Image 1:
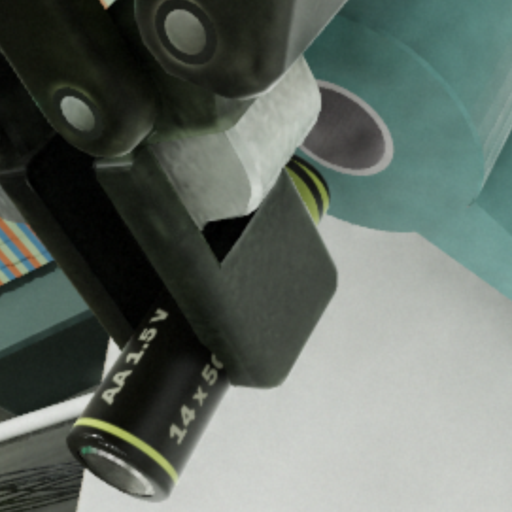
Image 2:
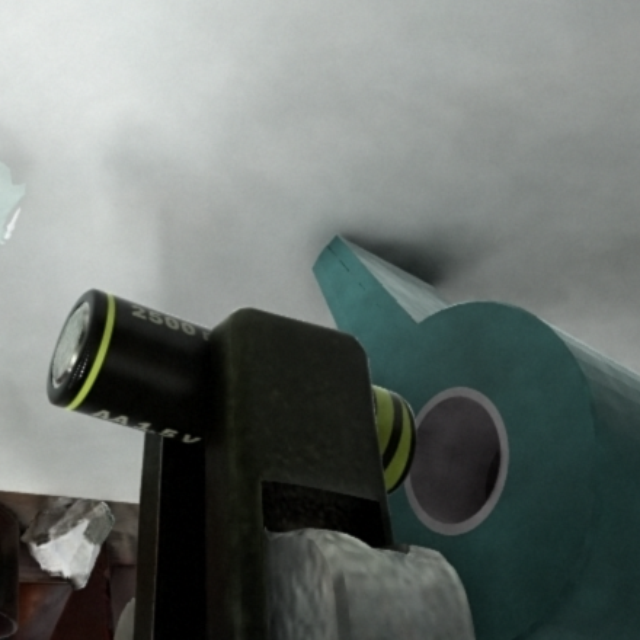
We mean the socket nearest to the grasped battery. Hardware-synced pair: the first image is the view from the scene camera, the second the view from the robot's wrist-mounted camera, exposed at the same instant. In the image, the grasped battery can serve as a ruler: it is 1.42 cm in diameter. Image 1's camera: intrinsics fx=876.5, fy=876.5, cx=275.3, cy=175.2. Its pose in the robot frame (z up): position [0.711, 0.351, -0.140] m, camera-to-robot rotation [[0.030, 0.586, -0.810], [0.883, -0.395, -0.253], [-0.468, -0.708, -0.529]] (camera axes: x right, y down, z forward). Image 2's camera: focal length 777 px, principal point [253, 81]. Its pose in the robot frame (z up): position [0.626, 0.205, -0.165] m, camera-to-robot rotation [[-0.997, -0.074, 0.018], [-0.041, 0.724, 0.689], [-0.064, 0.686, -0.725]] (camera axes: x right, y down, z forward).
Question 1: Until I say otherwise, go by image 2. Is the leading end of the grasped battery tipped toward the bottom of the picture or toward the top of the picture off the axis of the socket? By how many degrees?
4° up
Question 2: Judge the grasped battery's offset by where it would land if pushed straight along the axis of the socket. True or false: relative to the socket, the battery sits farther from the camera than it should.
False
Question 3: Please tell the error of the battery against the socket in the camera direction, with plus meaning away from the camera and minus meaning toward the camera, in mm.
-0.7 mm
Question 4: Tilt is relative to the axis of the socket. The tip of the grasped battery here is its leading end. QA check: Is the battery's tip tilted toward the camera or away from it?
The tip is tilted 4° toward the camera.
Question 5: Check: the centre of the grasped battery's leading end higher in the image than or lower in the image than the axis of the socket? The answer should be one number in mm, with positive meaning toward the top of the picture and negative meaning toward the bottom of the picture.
-1.8
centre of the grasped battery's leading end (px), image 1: [292, 175]
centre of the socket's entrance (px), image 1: [333, 129]
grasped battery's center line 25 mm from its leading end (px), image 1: [216, 303]
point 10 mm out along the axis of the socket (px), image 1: [303, 173]
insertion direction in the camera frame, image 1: [0.48, -0.71, 0.52]
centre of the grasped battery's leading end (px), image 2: [393, 446]
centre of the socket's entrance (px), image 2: [452, 457]
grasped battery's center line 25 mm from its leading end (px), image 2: [246, 399]
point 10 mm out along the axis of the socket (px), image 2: [405, 437]
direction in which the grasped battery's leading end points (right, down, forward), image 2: [0.85, 0.41, 0.34]
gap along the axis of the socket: 12.3 mm
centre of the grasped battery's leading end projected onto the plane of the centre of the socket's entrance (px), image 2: [452, 471]
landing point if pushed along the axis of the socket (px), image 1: [329, 120]
